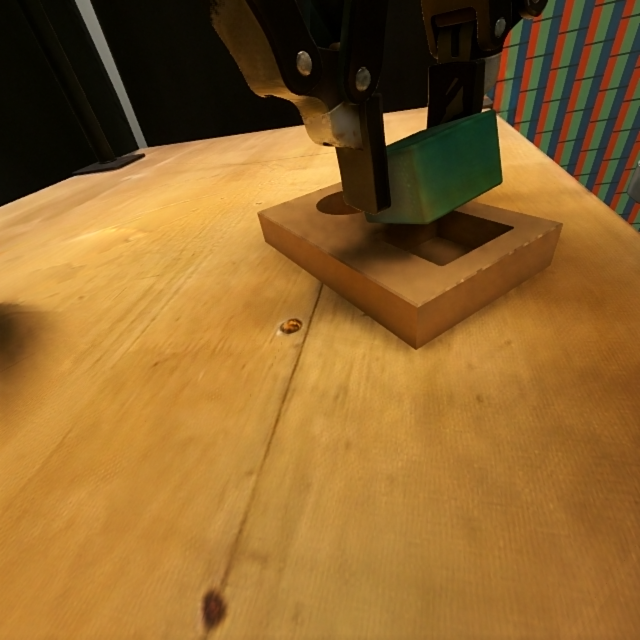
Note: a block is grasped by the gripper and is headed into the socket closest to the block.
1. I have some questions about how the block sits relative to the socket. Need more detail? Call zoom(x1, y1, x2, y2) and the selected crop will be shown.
zoom(280, 40, 590, 350)
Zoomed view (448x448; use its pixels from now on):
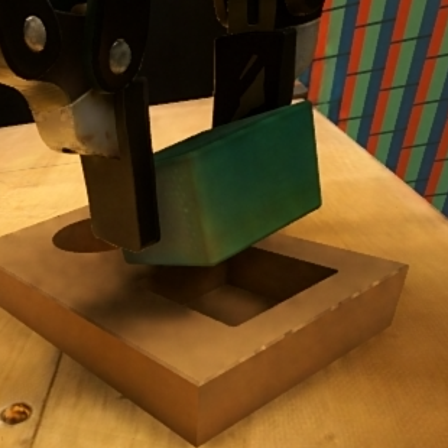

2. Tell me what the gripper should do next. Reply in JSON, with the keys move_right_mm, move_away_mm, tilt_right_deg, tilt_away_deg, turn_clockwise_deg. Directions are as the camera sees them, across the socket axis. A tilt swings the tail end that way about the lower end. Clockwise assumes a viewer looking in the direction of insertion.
{"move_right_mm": 4.6, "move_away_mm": -1.6, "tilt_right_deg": 13, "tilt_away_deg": -6, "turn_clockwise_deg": -1}

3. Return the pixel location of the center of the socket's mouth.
[231, 277]

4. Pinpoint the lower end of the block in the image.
[217, 238]

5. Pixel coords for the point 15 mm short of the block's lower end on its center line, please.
[206, 183]

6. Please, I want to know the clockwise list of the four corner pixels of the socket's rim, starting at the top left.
[132, 283], [229, 240], [340, 270], [233, 328]

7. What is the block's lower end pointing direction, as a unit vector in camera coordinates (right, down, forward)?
[0.34, 0.83, 0.45]

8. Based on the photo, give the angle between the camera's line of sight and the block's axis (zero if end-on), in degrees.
76°

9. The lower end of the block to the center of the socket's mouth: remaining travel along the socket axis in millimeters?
11.1 mm

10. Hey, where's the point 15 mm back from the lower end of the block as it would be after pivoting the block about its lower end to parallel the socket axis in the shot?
[220, 182]

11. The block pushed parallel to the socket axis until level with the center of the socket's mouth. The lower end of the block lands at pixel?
[215, 275]
